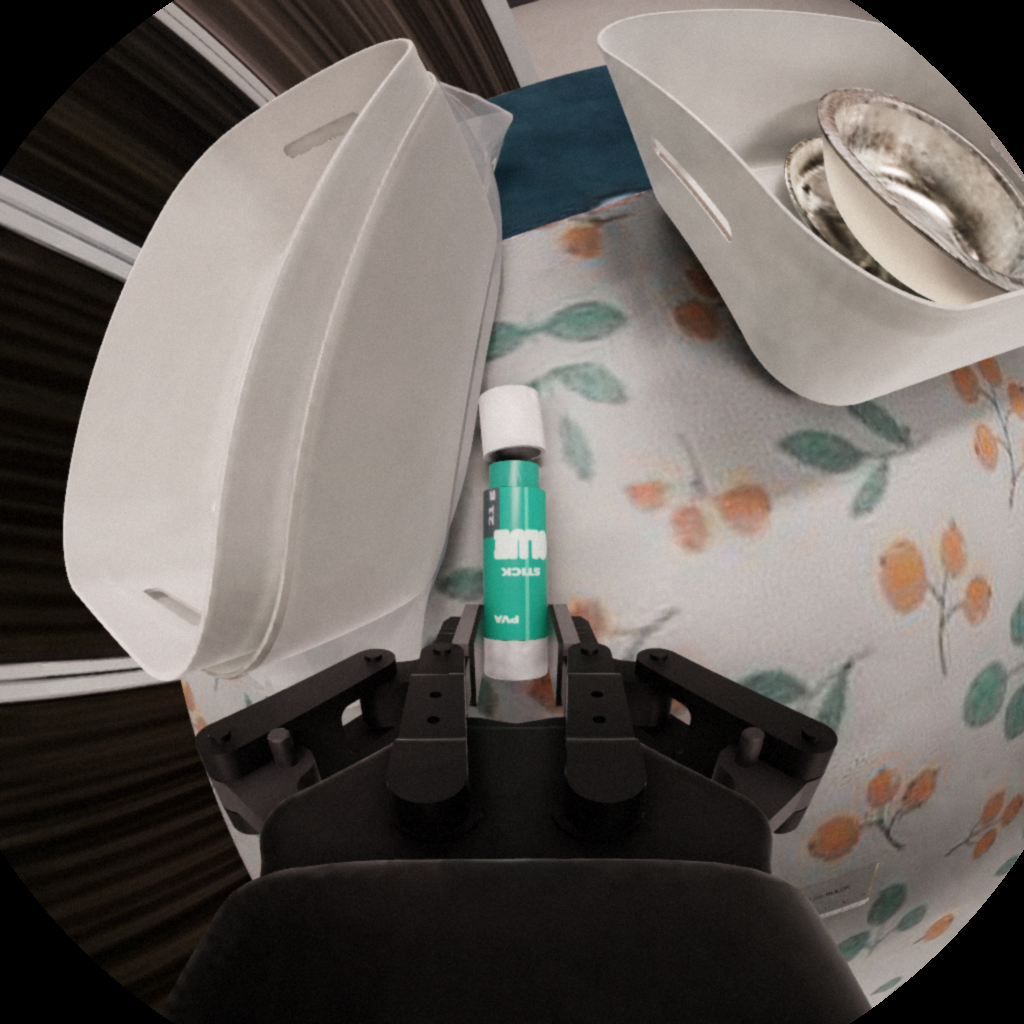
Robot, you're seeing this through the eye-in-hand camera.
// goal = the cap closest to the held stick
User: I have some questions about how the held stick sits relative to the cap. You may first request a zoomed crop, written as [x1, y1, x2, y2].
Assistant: [390, 360, 670, 640]
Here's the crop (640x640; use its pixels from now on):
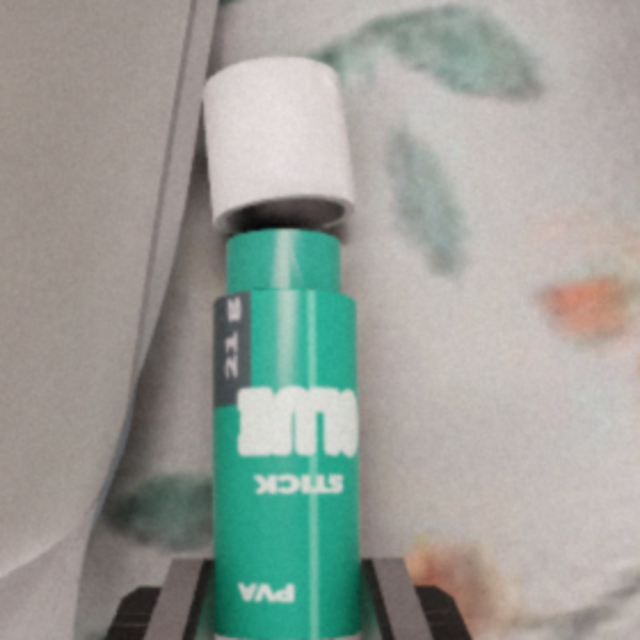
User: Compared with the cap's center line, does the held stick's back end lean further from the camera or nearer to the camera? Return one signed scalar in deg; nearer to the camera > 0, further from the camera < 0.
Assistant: 1
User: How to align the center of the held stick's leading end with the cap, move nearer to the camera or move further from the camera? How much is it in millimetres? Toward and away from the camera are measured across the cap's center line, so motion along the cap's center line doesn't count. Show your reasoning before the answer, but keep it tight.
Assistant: Leading end at (283, 243), cap at (285, 217)
Gap along the axis ≈ 4.0 mm
Pushed straight in, it lands at (281, 220)
Its miss has a component of 2.9 px further from the camera
Scale that way ≈ 1.6 px/mm
Offset = 2.9 / 1.6 = 1.8 mm
So: Nearer, 1.8 mm
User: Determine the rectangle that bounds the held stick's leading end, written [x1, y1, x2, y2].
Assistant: [227, 228, 340, 257]
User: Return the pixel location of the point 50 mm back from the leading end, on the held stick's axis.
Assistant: (286, 542)
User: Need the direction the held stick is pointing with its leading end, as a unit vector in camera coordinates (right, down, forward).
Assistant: [-0.01, -0.99, 0.15]
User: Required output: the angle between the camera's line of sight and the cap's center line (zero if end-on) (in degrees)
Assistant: 74°
